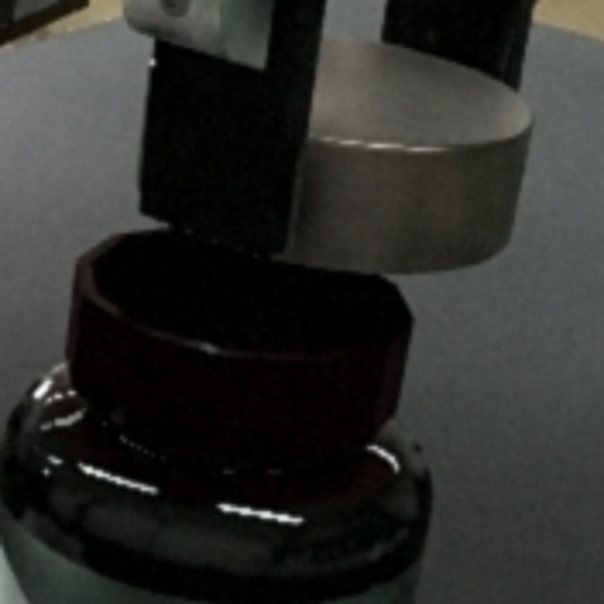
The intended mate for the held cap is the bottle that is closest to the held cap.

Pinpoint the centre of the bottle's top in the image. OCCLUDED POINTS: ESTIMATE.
(245, 288)

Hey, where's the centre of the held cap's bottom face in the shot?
(323, 203)

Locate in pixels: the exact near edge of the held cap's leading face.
(316, 268)

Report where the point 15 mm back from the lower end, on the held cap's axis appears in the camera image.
(339, 103)

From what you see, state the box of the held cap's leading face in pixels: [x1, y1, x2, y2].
[136, 140, 511, 275]

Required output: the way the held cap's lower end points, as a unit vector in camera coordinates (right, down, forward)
[-0.13, 0.91, 0.38]

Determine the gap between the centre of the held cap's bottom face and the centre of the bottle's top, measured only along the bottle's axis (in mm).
10.5 mm

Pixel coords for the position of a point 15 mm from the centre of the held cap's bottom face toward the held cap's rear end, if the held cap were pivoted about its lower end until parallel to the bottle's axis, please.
(339, 104)

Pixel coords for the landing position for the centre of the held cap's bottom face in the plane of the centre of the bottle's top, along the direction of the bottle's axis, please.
(312, 270)

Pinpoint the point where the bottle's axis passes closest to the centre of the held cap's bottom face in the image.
(255, 219)

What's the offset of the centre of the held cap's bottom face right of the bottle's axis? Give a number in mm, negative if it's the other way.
9.2

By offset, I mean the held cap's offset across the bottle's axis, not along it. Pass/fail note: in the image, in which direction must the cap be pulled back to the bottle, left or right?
Left

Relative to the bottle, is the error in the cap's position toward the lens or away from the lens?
Away from the lens

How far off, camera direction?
11.2 mm too far from the camera.

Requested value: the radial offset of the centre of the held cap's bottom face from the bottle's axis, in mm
14.5 mm
